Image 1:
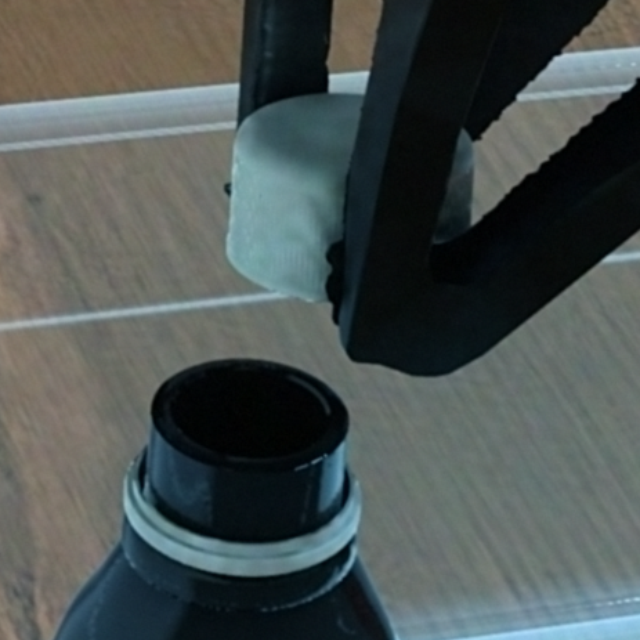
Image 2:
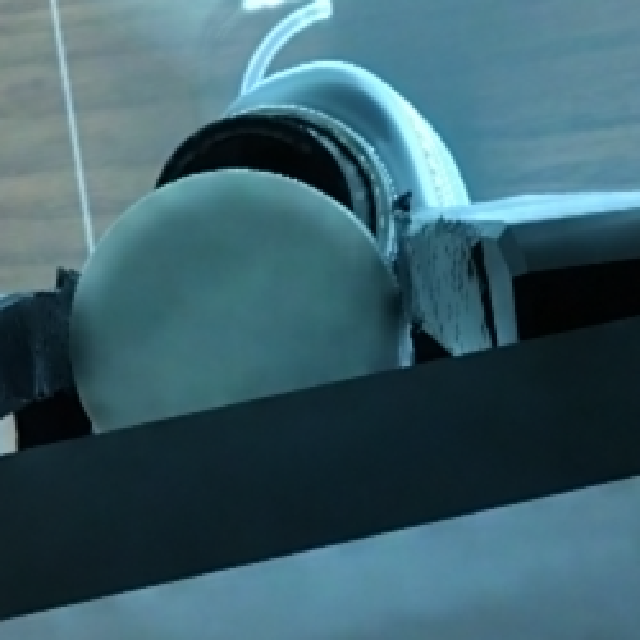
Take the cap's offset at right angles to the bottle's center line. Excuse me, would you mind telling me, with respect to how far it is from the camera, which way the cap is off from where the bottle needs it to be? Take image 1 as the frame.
Too far from the camera
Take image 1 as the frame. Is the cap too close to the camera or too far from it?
Too far
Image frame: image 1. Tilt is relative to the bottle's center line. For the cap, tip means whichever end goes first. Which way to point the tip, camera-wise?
Away from the camera.
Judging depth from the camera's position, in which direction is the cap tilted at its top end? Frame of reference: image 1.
Away from the camera's position
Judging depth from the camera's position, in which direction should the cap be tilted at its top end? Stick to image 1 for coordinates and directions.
Toward the camera's position
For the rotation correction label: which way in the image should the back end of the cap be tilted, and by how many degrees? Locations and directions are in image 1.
Right, 3°
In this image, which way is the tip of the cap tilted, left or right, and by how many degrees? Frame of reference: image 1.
Right, 3 degrees
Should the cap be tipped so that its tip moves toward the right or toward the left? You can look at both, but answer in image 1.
Its tip should move toward the left.
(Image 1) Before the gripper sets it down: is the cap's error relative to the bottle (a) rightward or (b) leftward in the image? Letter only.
a
